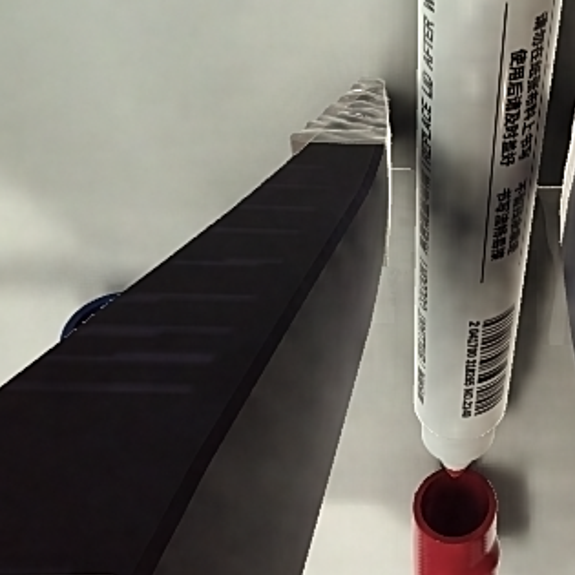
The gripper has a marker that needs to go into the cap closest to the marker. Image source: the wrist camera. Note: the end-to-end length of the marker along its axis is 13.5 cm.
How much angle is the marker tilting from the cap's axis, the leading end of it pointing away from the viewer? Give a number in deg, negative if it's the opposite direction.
1

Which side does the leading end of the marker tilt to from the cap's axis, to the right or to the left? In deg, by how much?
Left, 1°

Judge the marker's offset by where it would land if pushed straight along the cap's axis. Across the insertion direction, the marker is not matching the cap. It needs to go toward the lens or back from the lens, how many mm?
Toward the lens, 2.2 mm.

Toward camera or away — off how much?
2.2 mm away from the camera.

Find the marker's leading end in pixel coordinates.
[454, 473]

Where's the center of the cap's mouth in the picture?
[455, 504]

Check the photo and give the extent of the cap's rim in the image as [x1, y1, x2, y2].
[420, 472, 489, 536]

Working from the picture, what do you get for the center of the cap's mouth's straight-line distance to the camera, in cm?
19.1 cm

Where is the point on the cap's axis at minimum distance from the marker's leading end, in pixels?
[456, 485]

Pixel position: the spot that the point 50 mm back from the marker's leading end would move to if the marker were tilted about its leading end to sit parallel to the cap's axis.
[463, 293]
